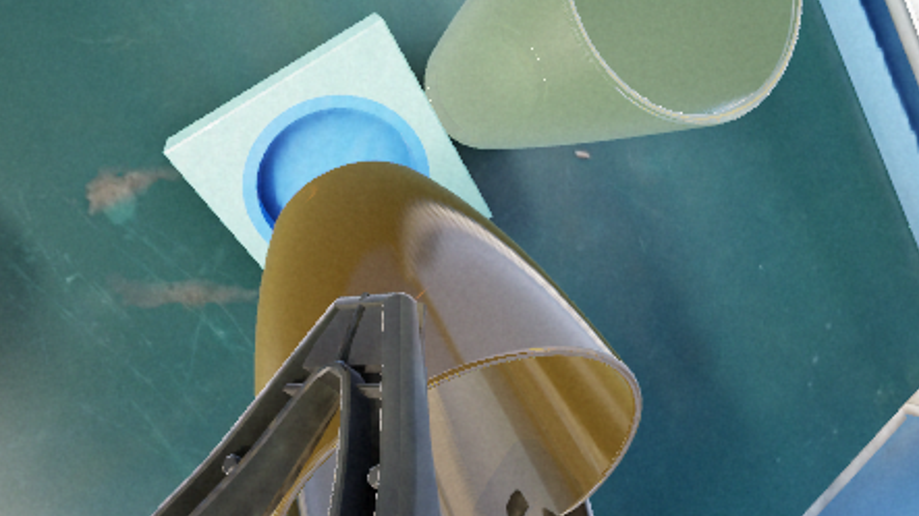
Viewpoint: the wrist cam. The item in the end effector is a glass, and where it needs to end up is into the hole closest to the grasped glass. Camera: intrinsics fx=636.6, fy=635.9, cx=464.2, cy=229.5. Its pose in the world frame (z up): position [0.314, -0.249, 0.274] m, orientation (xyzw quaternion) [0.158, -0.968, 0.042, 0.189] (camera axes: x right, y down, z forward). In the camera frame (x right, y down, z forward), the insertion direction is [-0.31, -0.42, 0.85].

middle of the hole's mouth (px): (340, 186)
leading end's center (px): (360, 233)
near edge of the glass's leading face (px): (333, 165)
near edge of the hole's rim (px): (310, 113)
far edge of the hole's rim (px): (366, 251)
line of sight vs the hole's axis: 22.9 deg
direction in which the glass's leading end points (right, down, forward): [-0.38, -0.59, 0.71]
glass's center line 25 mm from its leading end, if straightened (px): (378, 278)
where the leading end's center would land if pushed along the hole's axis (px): (330, 160)

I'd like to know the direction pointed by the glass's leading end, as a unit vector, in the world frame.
[0.27, -0.55, -0.79]

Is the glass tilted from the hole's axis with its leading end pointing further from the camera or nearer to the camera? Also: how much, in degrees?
13.0 deg nearer

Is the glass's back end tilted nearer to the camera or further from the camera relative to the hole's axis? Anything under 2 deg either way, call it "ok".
further

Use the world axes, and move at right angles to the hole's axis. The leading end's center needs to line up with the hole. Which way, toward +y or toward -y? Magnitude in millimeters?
7 mm +y

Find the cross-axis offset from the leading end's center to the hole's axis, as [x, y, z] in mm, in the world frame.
[-7.0, 7.2, -4.3]

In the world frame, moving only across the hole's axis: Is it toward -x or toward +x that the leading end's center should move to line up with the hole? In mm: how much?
7 mm -x

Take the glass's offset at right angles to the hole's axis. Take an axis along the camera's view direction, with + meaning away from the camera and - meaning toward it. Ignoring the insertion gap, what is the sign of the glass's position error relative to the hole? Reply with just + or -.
-

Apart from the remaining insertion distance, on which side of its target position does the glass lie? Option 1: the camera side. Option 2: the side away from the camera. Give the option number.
1

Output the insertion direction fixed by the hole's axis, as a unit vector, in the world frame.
[0.11, -0.43, -0.90]

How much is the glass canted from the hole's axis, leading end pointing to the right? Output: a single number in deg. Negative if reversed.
-1.1
